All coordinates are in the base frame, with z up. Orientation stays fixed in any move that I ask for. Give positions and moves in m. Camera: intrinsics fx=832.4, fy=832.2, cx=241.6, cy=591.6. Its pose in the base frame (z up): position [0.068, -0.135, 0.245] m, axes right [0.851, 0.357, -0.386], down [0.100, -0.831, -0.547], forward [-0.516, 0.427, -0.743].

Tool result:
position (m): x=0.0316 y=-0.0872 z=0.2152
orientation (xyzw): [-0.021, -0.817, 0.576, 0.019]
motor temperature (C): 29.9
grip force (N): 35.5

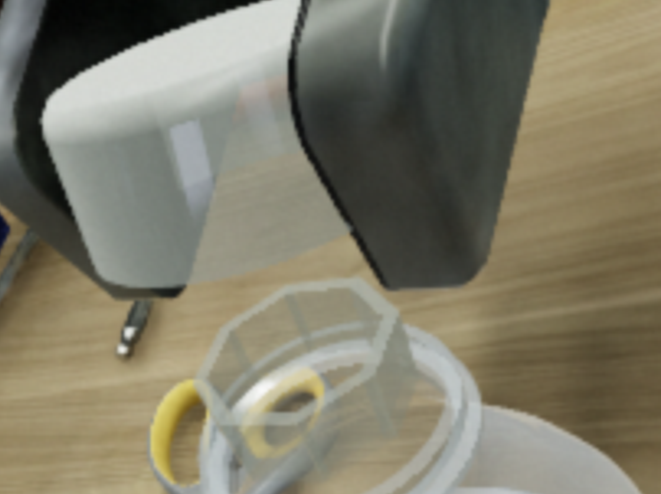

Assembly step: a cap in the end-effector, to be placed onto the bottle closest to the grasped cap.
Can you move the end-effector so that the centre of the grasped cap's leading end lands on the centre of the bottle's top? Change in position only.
x=-0.0021 y=0.0008 z=-0.0146
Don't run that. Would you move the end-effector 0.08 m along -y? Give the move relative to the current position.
x=0.0000 y=-0.0800 z=0.0000
